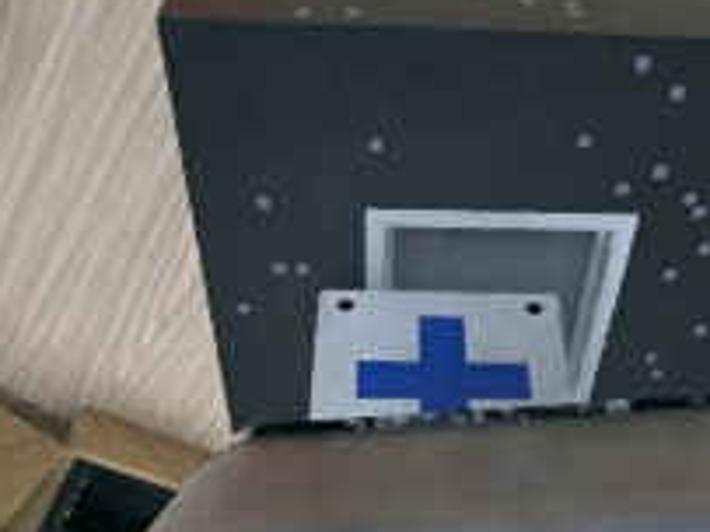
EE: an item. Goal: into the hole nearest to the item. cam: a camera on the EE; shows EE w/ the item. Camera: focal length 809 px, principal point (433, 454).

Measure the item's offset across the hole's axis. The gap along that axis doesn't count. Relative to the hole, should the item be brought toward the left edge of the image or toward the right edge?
It should be brought toward the right edge.
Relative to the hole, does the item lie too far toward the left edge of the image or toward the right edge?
It lies too far toward the left edge.
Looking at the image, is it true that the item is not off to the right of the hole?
Yes
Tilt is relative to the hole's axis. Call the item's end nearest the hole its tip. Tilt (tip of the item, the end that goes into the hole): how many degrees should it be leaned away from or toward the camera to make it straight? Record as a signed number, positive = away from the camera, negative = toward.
8°
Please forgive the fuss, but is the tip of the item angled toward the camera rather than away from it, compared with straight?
Yes
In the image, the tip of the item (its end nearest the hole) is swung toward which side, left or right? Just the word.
right
